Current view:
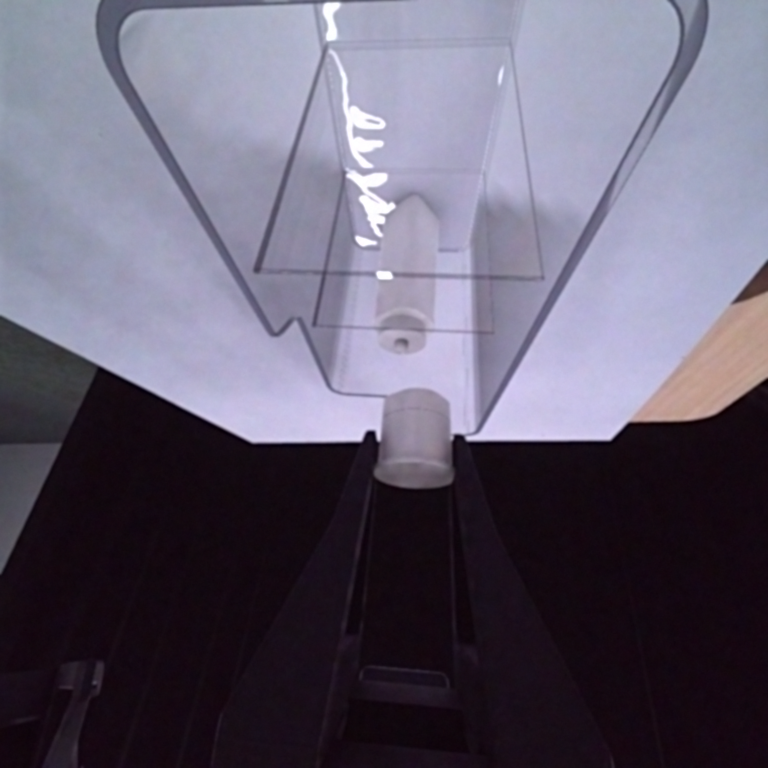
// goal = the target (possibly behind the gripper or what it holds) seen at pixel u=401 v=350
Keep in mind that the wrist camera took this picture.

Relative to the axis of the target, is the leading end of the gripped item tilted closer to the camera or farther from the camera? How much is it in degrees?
6 deg farther

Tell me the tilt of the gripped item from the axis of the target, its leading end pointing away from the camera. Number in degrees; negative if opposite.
+6

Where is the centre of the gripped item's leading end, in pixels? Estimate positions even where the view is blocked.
[416, 405]

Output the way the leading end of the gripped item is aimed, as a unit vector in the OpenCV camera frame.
[0.07, -0.85, 0.53]

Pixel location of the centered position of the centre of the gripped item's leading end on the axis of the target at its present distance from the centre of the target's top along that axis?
[397, 402]

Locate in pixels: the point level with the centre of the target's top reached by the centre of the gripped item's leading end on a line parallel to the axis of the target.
[418, 353]
